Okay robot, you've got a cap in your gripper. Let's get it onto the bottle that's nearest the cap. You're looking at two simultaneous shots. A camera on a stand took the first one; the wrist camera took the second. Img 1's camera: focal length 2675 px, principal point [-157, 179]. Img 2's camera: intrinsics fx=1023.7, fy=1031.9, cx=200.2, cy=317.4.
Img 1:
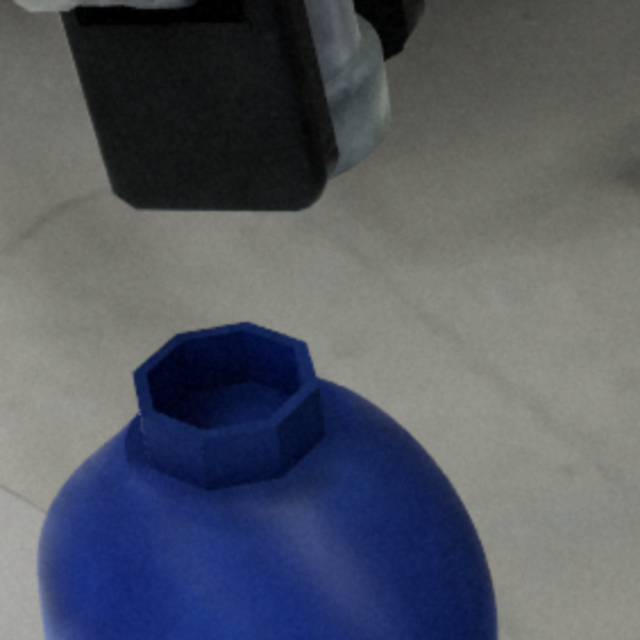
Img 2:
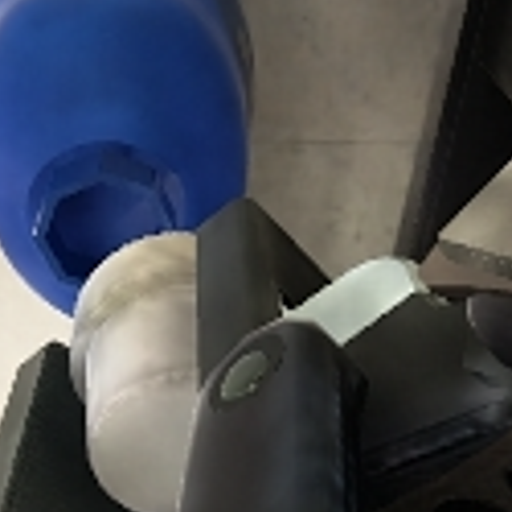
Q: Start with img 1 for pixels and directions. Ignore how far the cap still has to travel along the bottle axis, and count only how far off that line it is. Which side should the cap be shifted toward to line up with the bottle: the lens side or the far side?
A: the lens side
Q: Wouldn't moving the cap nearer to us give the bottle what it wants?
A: Yes
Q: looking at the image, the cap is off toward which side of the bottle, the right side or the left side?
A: the right side
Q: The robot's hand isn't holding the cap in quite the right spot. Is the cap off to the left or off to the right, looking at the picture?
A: It's off to the right.
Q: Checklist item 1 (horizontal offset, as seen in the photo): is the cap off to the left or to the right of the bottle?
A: Right
